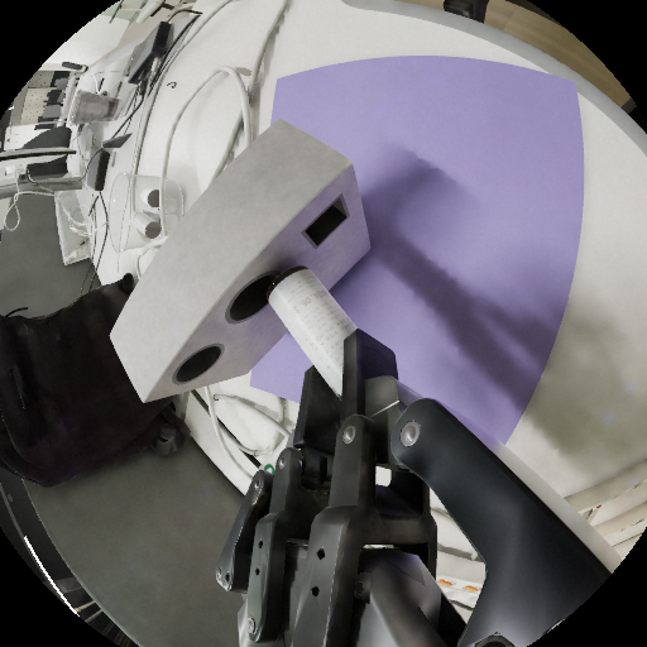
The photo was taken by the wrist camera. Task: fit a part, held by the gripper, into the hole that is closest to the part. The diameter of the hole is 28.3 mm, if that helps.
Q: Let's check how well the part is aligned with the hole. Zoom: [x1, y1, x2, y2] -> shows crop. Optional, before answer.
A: [200, 210, 400, 410]
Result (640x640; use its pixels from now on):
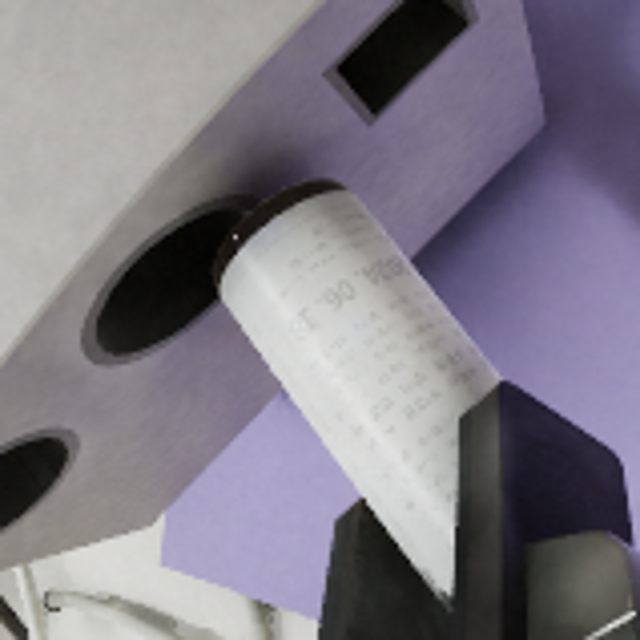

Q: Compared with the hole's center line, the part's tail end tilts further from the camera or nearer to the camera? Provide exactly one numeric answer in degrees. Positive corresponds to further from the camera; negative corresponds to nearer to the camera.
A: -2

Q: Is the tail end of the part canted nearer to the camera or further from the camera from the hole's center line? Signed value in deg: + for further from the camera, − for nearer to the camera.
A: -2

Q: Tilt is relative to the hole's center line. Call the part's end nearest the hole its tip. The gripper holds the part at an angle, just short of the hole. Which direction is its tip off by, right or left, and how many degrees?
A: Right, 6 degrees

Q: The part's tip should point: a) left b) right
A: a

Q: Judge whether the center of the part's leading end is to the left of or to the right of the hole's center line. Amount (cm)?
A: Right, 1.56 cm

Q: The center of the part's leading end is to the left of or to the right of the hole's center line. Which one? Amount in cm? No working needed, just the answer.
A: Right, 1.56 cm

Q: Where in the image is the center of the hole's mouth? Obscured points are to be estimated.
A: (177, 284)

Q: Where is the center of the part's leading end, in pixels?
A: (277, 231)

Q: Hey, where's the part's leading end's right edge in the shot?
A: (342, 183)

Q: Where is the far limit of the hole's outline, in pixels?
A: (206, 308)

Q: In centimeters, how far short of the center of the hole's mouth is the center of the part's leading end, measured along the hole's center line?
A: 0.31 cm

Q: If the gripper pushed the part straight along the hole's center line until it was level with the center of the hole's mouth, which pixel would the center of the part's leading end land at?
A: (263, 216)

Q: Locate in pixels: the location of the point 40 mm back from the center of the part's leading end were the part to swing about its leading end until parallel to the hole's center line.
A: (470, 437)

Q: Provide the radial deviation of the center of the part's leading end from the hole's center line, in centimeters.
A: 1.58 cm
